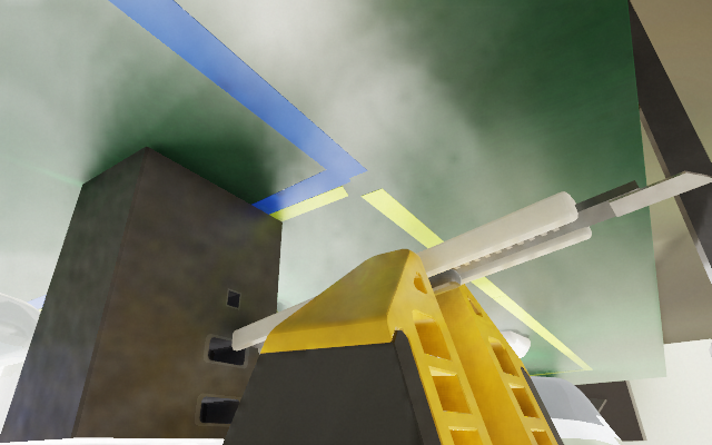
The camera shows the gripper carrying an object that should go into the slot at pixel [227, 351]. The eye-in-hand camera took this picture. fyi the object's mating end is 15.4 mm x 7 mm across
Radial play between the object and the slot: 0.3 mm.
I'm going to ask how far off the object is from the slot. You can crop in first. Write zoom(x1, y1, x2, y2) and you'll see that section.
zoom(190, 300, 310, 420)
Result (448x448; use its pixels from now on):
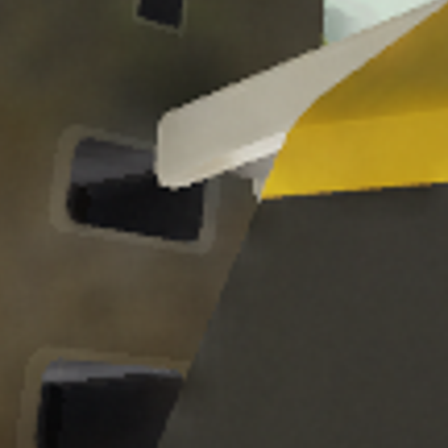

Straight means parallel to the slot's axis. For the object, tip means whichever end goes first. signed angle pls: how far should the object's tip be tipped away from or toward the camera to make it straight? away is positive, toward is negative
-3°

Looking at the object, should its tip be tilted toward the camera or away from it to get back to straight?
toward

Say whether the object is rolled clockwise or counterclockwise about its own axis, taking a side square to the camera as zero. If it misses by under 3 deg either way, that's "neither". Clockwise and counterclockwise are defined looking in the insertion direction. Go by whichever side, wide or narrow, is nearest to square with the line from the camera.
clockwise

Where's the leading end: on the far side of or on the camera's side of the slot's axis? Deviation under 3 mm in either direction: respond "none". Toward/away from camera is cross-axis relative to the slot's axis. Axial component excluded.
far side

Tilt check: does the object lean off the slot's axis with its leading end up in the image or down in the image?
down

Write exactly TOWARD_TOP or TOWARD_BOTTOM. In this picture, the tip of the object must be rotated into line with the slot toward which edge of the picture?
TOWARD_TOP

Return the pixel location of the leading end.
(215, 163)

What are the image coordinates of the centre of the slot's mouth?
(139, 191)

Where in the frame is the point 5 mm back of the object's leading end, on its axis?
(249, 150)

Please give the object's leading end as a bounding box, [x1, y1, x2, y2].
[147, 113, 277, 212]

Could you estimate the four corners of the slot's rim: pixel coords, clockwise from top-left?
(75, 134), (207, 164), (199, 245), (64, 221)

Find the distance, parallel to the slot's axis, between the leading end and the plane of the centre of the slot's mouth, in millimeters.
2.1 mm

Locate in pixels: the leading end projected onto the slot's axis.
(154, 188)

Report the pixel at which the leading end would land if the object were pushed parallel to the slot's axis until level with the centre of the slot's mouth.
(200, 166)
